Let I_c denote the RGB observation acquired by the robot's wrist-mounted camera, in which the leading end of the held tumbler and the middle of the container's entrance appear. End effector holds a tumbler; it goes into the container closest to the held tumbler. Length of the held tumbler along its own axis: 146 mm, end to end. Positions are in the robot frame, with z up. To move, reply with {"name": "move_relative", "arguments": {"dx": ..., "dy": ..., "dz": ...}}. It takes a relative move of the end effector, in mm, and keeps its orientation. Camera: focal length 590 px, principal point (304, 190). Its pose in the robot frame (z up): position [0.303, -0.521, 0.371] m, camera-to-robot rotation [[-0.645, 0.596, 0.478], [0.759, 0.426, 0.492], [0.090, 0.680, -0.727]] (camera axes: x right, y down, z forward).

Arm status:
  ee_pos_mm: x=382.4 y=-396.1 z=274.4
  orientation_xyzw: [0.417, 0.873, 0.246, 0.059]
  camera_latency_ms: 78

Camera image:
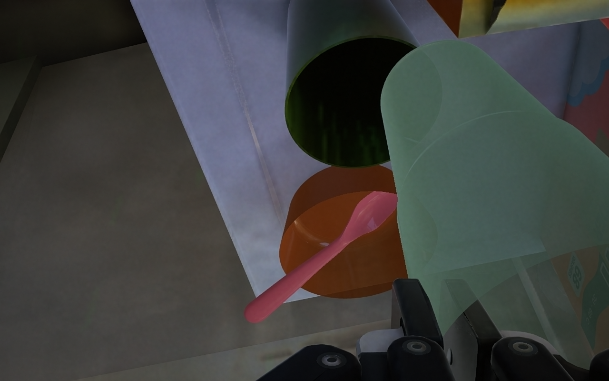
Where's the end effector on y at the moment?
-396.1 mm
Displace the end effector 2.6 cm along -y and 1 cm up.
{"name": "move_relative", "arguments": {"dx": 0.0, "dy": -26.0, "dz": 10.0}}
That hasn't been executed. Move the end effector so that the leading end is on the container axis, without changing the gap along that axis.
{"name": "move_relative", "arguments": {"dx": 32.4, "dy": -11.9, "dz": 0.0}}
